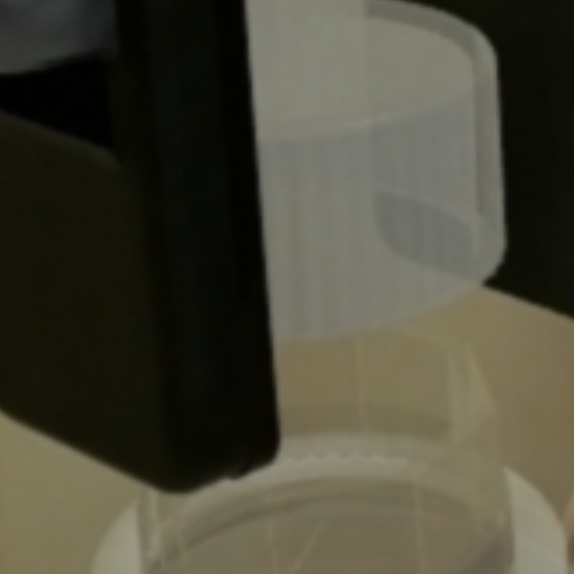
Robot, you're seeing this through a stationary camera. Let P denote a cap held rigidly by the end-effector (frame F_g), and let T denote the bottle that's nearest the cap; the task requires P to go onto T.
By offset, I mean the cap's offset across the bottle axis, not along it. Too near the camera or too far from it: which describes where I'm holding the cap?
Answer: Too far from it.
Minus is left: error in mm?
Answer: -2 mm
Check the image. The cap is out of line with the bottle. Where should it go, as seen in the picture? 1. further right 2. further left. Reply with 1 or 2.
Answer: 1
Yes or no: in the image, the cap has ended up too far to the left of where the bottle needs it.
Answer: Yes
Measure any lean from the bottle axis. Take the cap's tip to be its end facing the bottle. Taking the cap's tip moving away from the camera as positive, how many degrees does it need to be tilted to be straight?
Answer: 7°
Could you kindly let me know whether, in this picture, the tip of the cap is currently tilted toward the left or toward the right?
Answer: The tip is tilted toward the left.
